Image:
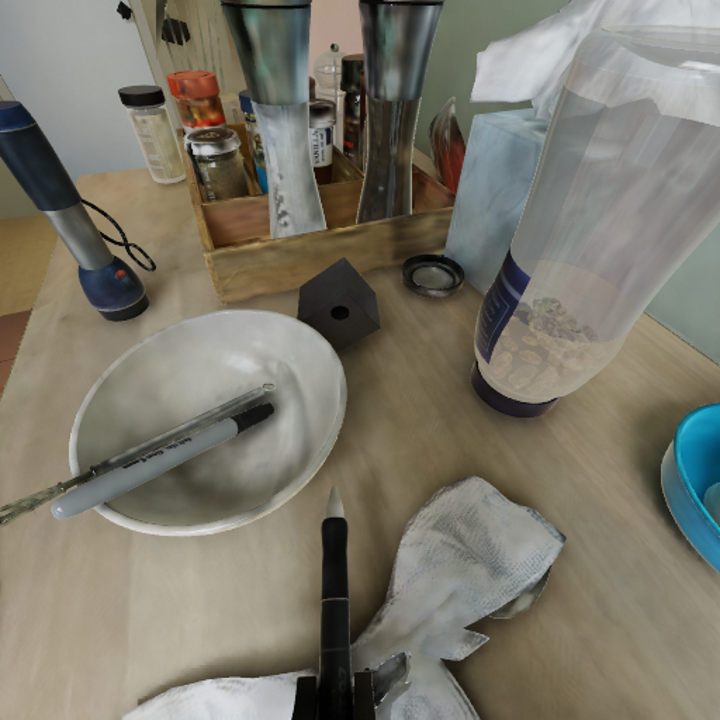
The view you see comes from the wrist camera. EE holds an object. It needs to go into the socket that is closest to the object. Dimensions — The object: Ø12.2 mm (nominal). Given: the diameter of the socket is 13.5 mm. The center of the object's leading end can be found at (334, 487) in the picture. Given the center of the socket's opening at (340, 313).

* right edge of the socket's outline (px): (349, 312)
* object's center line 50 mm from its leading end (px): (335, 615)
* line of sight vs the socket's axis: 41 deg
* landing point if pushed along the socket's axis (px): (332, 315)

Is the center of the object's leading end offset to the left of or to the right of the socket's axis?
left

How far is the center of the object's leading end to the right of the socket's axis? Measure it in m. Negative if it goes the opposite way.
-0.006

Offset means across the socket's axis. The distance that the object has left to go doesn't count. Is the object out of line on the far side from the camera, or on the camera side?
On the far side from the camera, 3 mm.

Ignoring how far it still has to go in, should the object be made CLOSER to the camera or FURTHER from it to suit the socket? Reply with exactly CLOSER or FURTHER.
CLOSER
